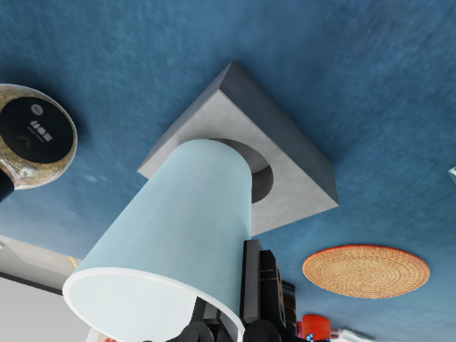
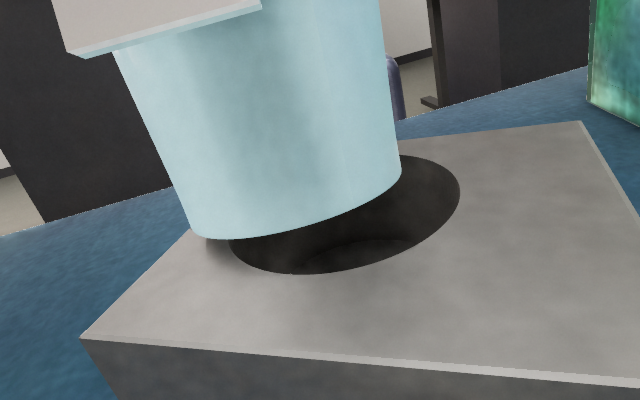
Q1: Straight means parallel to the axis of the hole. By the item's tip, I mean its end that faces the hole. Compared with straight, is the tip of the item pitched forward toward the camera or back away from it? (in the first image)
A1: The tip is pitched back away from the camera.

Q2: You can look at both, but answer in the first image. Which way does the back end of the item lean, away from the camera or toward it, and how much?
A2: Toward the camera, 9 degrees.

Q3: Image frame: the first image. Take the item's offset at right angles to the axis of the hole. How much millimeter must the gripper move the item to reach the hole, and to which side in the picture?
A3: 12.5 mm to the right
